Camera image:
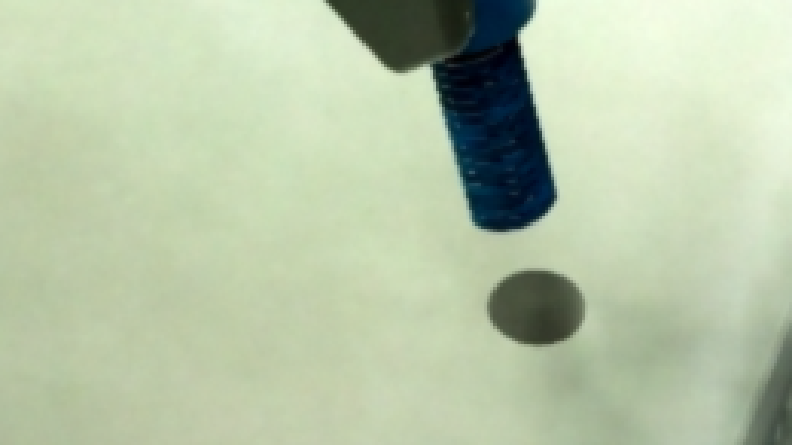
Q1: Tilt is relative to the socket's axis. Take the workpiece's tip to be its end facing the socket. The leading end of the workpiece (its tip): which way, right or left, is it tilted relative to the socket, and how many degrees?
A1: Right, 13°
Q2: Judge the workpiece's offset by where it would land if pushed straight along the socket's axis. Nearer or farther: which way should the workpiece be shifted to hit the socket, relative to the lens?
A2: Nearer
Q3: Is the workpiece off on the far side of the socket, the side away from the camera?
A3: Yes
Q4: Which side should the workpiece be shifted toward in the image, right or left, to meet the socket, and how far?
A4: Right, 2.3 mm
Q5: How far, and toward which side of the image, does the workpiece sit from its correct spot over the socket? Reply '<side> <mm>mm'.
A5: left 2.3mm
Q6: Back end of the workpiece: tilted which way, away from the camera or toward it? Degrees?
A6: Away from the camera, 14°
